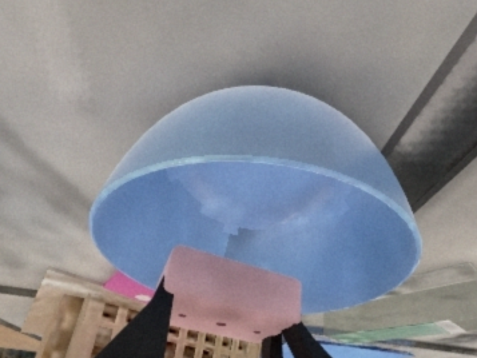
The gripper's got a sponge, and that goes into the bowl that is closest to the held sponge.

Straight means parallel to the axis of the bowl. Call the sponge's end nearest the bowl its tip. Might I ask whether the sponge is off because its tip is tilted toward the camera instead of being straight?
No
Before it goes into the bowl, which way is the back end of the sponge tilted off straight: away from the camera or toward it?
The back end is tilted 4° toward the camera.
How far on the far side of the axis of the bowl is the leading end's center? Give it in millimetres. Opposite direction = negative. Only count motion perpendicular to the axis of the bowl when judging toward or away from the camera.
7
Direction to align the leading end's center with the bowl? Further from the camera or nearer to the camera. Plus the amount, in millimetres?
nearer, 7 mm
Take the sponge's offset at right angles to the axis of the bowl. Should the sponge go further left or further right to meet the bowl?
right
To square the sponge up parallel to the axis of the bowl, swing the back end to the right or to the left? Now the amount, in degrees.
0 degrees
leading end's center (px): [226, 278]
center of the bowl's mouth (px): [249, 269]
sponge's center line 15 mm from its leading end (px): [223, 305]
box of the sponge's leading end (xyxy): [159, 240, 301, 305]
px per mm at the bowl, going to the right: 2.0
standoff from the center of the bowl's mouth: 3 mm
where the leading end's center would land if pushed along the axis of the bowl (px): [227, 272]
